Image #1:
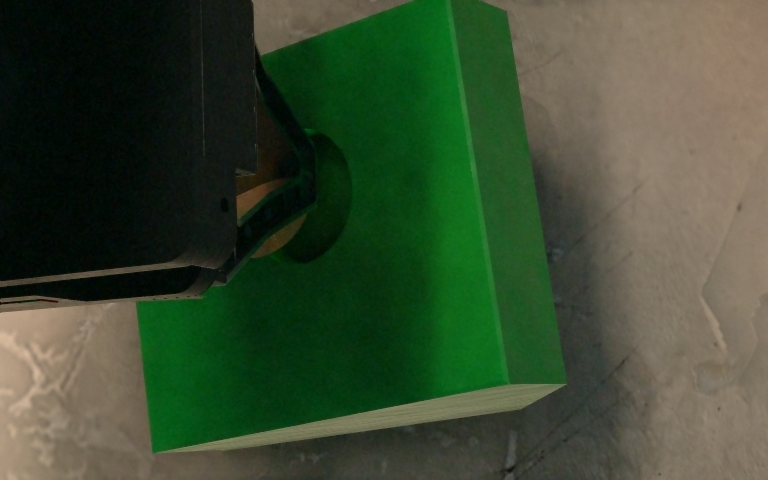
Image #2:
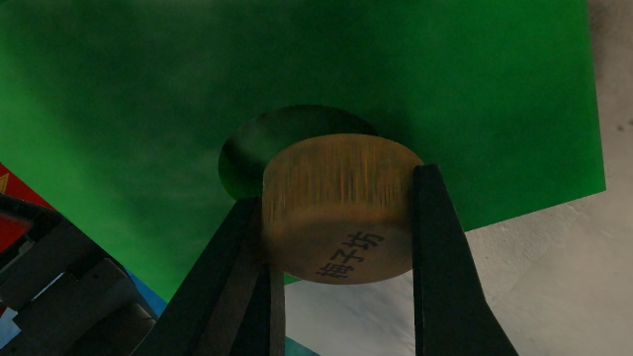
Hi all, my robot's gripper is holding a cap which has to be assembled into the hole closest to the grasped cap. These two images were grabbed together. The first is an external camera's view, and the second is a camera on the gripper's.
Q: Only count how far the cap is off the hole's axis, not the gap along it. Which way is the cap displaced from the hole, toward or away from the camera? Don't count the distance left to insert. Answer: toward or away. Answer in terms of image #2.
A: toward
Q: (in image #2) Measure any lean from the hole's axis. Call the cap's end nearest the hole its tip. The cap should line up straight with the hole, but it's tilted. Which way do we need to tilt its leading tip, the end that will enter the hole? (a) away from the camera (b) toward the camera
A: a
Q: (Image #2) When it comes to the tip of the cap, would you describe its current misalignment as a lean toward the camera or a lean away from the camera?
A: Toward
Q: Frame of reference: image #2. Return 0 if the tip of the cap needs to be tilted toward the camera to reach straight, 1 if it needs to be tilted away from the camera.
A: 1
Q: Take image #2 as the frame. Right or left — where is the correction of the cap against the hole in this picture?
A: Left
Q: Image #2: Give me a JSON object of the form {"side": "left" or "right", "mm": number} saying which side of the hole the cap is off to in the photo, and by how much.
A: {"side": "right", "mm": 7.5}
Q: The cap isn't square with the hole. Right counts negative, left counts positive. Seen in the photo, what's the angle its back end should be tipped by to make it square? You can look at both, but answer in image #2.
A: -5.6°
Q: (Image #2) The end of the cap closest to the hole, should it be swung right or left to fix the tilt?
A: It should be swung left.
